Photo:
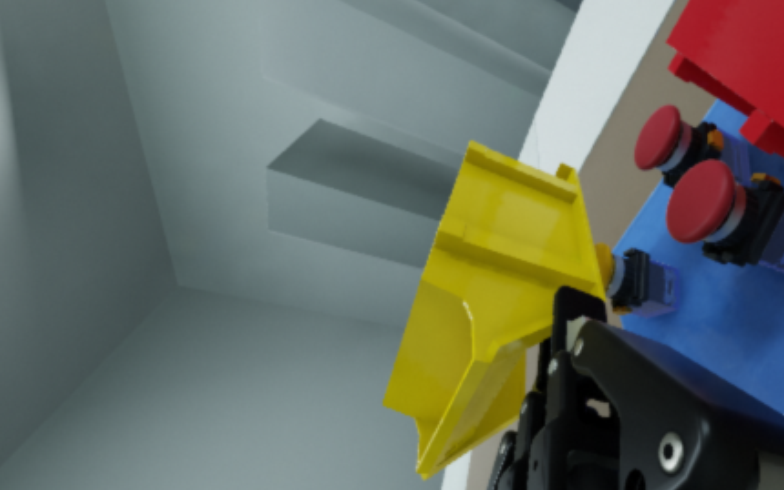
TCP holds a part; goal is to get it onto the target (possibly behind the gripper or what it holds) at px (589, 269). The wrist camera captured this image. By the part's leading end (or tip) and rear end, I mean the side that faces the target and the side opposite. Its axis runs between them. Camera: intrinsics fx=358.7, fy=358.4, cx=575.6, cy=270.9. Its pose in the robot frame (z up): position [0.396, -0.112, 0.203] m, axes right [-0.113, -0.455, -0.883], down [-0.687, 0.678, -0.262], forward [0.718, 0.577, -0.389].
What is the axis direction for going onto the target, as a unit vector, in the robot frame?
[0.00, 0.00, -1.00]

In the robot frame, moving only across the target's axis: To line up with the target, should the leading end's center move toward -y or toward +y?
-y

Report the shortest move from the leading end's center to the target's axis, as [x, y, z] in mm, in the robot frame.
[0.6, -19.6, 0.0]

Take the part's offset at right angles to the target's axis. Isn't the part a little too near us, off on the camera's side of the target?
No

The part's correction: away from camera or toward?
Toward the camera.

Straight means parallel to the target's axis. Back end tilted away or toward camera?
away

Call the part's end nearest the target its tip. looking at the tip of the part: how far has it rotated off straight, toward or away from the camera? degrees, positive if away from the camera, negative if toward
-2°

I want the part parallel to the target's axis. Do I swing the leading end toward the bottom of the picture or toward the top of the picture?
Up

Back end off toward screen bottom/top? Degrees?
Toward screen top, 2°

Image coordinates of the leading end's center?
(550, 282)

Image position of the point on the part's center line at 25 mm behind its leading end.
(516, 271)

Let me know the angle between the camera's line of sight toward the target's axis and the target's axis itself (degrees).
65°

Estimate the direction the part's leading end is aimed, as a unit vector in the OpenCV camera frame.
[0.89, 0.29, 0.36]

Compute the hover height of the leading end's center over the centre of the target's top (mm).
19.7 mm

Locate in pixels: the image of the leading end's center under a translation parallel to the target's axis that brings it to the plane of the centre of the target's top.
(576, 289)
